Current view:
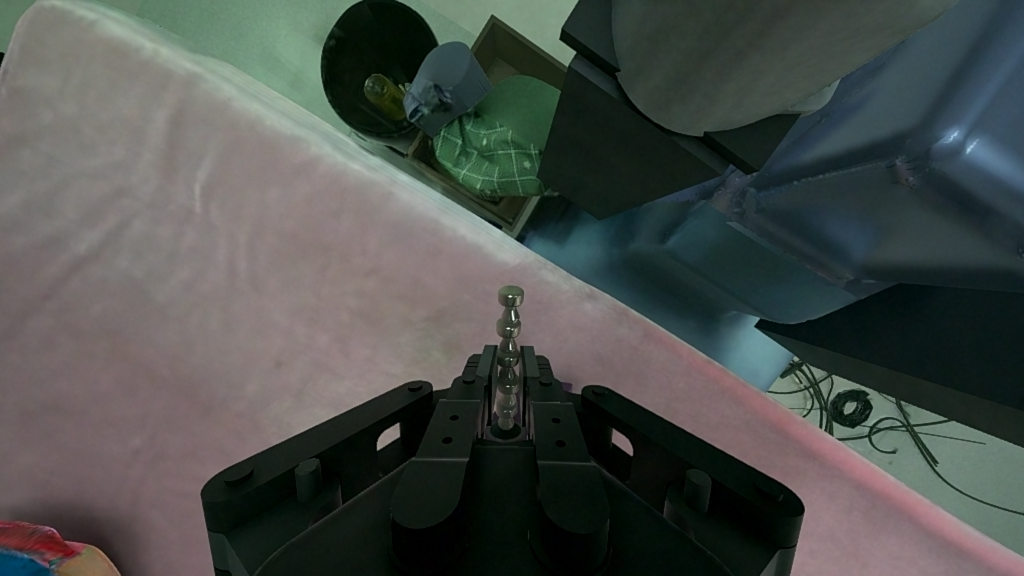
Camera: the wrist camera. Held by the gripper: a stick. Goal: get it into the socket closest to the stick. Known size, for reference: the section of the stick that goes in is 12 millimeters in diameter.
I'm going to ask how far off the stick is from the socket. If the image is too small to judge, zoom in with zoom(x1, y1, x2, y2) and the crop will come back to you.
zoom(430, 360, 560, 490)
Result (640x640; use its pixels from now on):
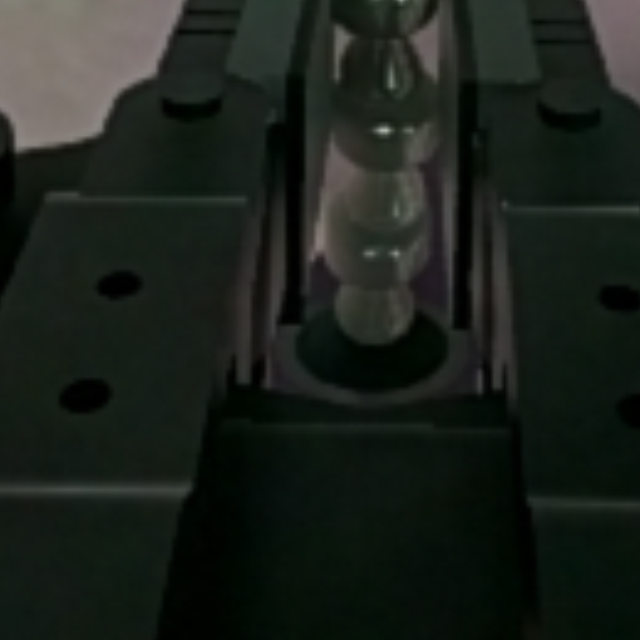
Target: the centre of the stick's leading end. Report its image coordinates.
(374,319)
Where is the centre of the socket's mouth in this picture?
(372,344)
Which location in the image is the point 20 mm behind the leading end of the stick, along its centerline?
(377,182)
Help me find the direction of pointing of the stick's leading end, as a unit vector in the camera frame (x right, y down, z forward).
[-0.02, 0.92, 0.40]
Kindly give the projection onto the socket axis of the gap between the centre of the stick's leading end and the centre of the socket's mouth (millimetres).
3.2
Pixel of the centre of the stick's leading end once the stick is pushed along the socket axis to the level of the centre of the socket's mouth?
(374,345)
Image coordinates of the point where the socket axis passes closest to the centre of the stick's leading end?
(372,318)
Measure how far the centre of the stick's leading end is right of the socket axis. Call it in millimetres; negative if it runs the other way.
+0.2
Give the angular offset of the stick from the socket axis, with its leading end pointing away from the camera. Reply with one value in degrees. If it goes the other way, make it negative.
+17
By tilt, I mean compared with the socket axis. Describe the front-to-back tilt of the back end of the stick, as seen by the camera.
Leaning toward the camera
